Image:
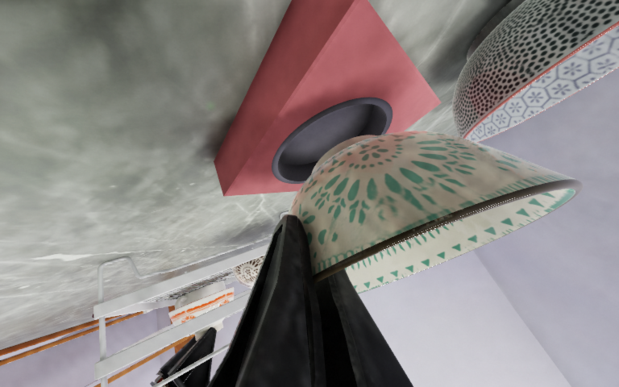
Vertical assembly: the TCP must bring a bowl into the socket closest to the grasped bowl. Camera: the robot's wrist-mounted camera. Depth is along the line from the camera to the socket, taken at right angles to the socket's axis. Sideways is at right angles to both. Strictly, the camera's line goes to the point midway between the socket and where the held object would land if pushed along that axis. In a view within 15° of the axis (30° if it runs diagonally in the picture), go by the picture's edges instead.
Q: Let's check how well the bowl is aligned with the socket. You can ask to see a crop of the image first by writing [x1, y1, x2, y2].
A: [170, 0, 530, 360]
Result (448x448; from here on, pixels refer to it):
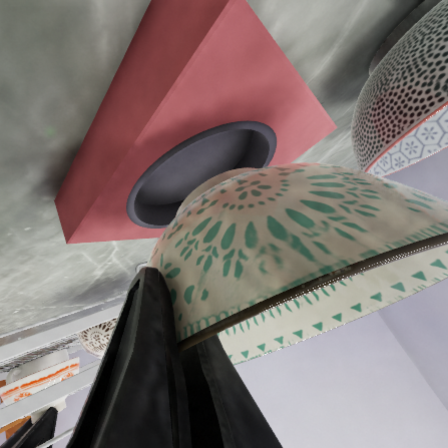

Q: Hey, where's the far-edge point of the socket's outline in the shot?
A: (214, 209)

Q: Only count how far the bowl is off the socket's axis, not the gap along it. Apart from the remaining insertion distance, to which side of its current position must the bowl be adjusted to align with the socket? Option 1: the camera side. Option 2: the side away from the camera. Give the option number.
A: 2

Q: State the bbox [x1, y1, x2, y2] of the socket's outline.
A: [134, 129, 268, 225]

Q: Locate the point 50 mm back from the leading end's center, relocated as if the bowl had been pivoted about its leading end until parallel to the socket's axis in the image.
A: (274, 304)

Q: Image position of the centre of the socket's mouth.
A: (201, 188)

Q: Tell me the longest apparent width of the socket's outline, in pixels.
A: 151 px

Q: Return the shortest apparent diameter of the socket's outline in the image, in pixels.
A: 68 px

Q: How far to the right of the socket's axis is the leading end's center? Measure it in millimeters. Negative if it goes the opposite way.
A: 5

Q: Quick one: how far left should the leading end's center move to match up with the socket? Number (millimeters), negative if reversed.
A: 5

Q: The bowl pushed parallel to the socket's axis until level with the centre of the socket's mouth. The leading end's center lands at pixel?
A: (206, 178)

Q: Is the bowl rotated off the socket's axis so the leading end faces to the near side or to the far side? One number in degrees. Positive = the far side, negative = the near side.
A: 16

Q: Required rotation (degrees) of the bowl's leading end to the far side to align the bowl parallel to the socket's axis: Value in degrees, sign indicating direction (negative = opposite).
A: -16

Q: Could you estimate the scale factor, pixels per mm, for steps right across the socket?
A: 1.8

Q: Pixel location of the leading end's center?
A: (224, 211)

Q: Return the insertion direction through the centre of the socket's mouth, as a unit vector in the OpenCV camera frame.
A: [-0.39, -0.87, 0.30]
